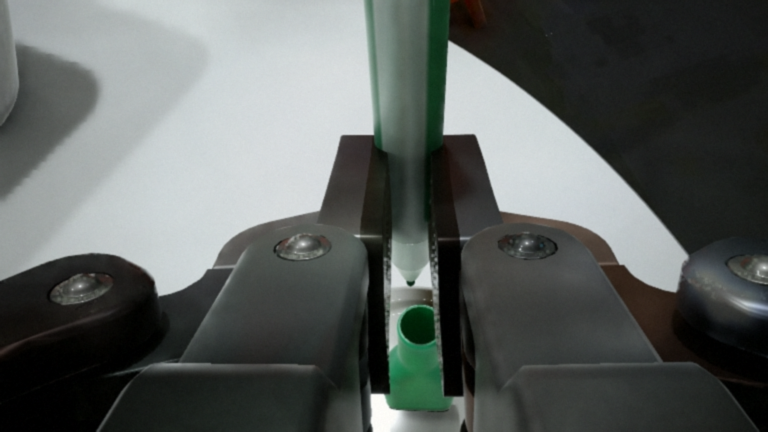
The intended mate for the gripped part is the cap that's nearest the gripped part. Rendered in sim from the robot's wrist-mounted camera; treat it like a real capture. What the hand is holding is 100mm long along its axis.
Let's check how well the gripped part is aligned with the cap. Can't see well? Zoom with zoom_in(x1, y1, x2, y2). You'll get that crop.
zoom_in(310, 190, 510, 390)
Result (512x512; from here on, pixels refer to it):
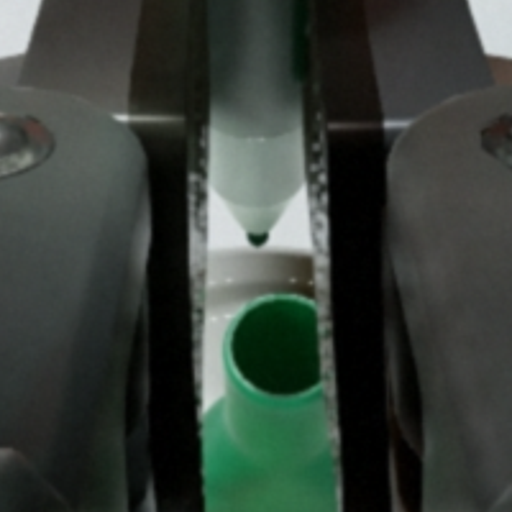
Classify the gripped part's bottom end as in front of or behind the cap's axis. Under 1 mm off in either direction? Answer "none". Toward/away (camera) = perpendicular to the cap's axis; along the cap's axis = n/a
behind
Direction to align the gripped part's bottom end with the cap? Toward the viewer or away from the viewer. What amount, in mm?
toward, 2.1 mm
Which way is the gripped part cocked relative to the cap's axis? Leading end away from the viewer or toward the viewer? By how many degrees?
away, 0.6°
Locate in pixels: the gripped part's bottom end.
(257, 248)
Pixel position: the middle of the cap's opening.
(283, 346)
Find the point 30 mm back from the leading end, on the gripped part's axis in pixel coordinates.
(254, 35)
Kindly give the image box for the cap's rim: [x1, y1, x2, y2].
[230, 299, 336, 395]
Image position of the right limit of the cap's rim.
(336, 347)
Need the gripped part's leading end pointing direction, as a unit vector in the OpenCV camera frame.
[0.04, 0.57, 0.82]
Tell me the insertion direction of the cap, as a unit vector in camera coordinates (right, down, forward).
[0.04, 0.58, 0.81]
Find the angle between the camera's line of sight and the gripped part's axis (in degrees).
28.3°
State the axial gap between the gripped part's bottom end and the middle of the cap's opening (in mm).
14.1 mm
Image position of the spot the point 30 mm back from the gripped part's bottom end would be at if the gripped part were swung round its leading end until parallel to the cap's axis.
(256, 31)
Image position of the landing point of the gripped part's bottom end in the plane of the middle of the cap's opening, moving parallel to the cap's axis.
(258, 324)
